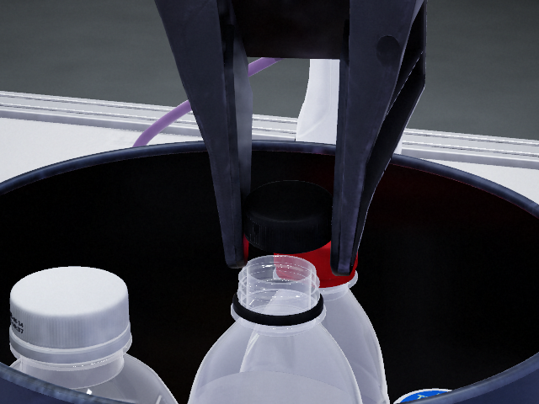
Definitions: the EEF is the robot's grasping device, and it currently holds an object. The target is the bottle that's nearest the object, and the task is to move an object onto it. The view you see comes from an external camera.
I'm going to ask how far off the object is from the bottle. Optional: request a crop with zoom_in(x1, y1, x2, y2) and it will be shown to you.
zoom_in(160, 160, 350, 350)
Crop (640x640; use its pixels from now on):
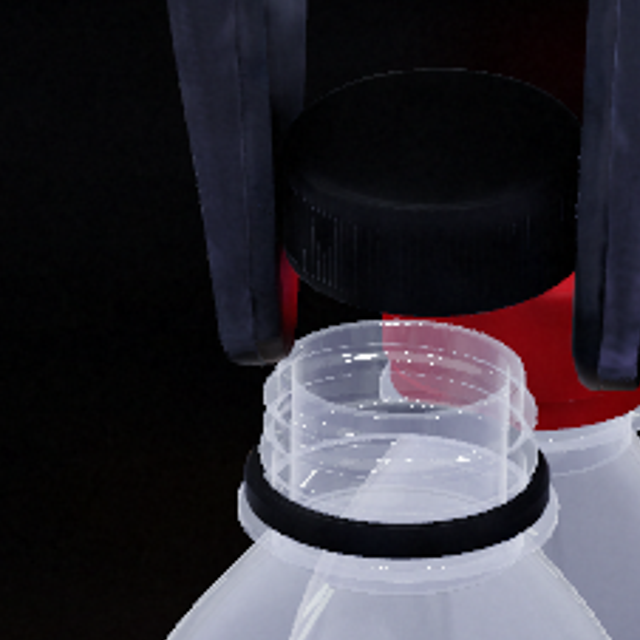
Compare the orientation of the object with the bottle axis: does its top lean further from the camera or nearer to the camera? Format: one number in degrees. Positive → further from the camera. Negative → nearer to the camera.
-8
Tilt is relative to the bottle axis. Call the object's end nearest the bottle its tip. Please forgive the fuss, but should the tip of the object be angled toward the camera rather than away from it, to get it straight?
Yes
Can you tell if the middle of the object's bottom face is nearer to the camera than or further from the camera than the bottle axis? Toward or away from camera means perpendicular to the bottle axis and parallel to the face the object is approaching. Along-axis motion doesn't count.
Nearer
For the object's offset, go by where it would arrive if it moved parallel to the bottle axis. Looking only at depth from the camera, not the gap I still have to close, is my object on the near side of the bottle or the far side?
It's on the near side.
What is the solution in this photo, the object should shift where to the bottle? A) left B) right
A
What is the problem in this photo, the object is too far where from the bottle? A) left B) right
B
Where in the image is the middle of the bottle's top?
(400, 366)
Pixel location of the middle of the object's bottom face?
(436, 238)
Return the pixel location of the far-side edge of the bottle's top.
(401, 317)
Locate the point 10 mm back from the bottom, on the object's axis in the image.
(434, 149)
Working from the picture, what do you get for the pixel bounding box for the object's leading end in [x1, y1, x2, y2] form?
[283, 163, 589, 318]
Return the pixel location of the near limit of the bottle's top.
(399, 419)
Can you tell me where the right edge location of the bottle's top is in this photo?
(525, 369)
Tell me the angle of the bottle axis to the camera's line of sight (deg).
66°
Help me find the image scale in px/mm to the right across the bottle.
10.0
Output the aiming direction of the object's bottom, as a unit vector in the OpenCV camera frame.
[0.03, 0.87, 0.49]
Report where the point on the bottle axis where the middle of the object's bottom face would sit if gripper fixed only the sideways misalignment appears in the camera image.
(403, 226)
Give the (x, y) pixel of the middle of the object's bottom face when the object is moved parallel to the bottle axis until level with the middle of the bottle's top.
(433, 380)
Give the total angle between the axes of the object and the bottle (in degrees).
8°
